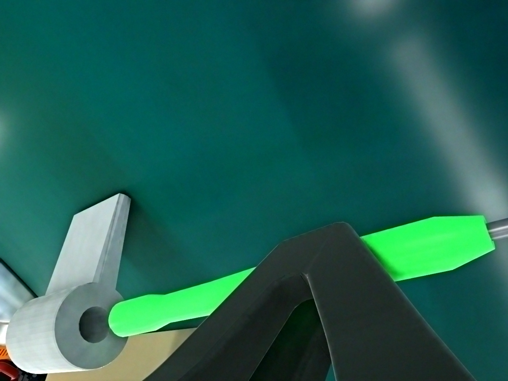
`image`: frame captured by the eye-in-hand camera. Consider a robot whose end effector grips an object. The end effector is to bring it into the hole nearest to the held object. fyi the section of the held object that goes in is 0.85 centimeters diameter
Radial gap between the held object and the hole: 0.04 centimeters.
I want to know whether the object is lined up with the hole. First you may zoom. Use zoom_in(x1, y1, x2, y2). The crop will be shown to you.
zoom_in(50, 221, 210, 381)
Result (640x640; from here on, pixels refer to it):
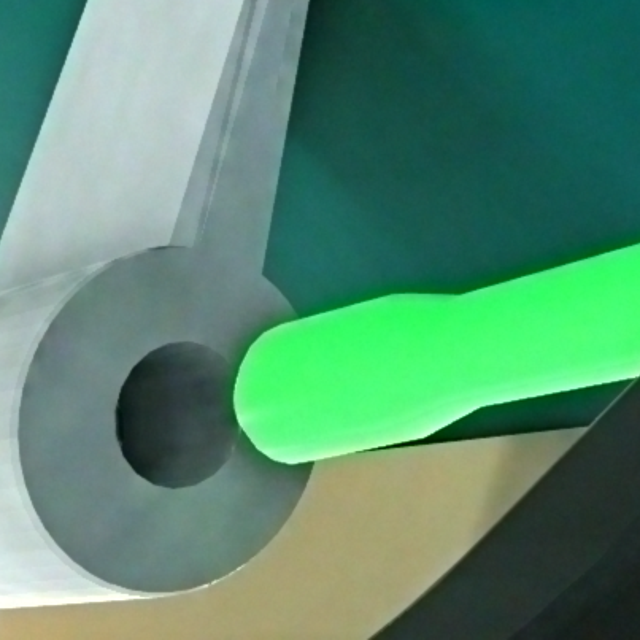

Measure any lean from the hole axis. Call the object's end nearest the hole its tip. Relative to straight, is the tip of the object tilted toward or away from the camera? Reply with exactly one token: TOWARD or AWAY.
TOWARD

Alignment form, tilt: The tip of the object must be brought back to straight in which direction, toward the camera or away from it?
The tip must be brought back 4° away from the camera.

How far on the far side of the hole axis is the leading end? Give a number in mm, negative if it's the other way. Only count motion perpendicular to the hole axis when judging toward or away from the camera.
0.5
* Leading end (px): (267, 398)
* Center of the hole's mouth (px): (181, 413)
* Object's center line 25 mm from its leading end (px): (548, 332)
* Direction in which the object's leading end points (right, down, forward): [-0.80, 0.31, 0.51]
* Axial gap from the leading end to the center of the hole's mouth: 9.3 mm
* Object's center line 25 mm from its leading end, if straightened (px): (528, 350)
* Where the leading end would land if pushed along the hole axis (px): (188, 413)
